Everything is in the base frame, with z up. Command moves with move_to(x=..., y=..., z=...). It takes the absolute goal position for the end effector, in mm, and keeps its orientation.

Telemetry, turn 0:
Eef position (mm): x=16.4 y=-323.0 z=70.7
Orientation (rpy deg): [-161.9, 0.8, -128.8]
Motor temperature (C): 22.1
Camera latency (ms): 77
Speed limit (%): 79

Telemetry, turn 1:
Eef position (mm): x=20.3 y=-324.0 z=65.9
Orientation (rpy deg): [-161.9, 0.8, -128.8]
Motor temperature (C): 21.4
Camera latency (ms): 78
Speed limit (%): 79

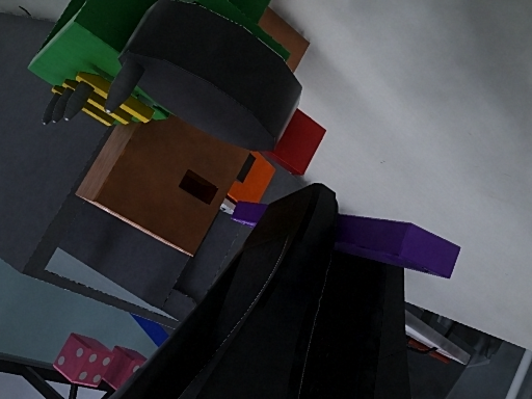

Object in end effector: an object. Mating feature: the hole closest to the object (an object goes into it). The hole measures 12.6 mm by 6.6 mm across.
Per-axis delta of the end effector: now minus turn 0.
x=3.9 y=-1.0 z=-4.8
